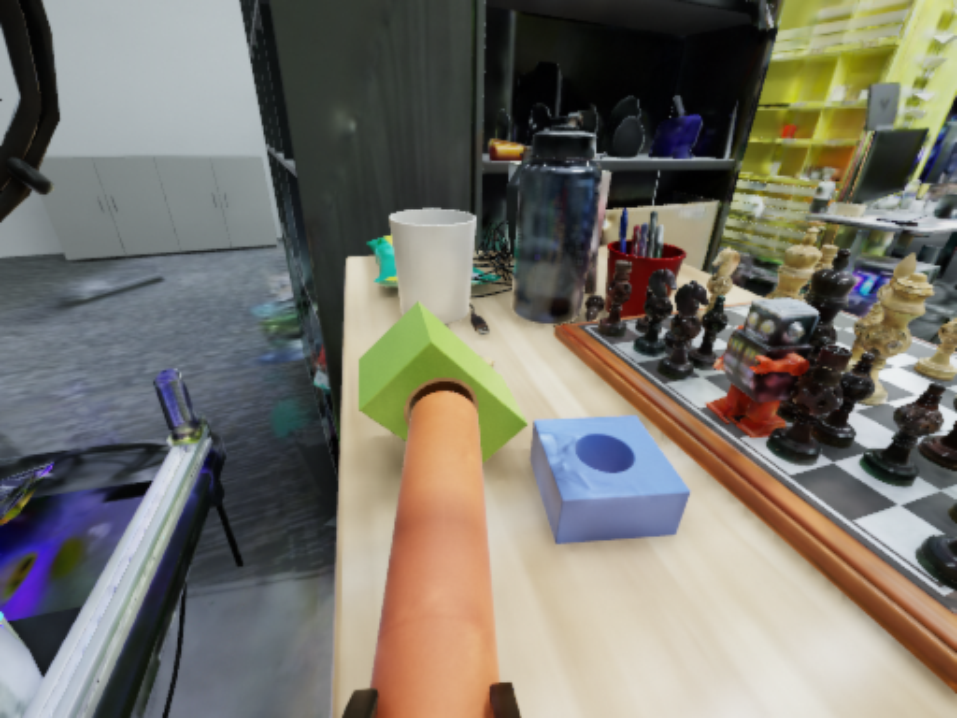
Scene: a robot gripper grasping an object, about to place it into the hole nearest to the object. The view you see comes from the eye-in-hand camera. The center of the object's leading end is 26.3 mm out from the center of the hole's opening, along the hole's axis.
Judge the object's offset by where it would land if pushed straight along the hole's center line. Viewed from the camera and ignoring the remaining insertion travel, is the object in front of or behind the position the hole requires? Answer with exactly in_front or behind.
in_front
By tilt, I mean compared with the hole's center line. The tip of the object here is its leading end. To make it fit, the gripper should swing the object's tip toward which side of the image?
Left
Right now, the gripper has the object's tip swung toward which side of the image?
Right
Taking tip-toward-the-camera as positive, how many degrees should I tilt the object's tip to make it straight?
3 degrees
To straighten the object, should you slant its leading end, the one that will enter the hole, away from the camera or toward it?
toward
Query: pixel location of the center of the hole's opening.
(441, 410)
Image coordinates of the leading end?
(444, 419)
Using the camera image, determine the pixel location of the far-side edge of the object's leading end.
(451, 445)
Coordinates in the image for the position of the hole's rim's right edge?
(473, 400)
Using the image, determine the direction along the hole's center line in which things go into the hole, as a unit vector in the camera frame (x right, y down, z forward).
[-0.23, -0.47, 0.85]
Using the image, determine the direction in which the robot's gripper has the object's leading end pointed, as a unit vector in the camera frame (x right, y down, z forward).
[-0.05, -0.47, 0.88]
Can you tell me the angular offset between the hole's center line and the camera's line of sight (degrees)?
36 degrees
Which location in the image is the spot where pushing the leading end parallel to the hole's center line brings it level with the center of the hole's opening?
(437, 393)
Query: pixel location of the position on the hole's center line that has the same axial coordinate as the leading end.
(449, 436)
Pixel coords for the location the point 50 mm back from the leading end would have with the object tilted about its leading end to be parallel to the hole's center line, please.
(462, 484)
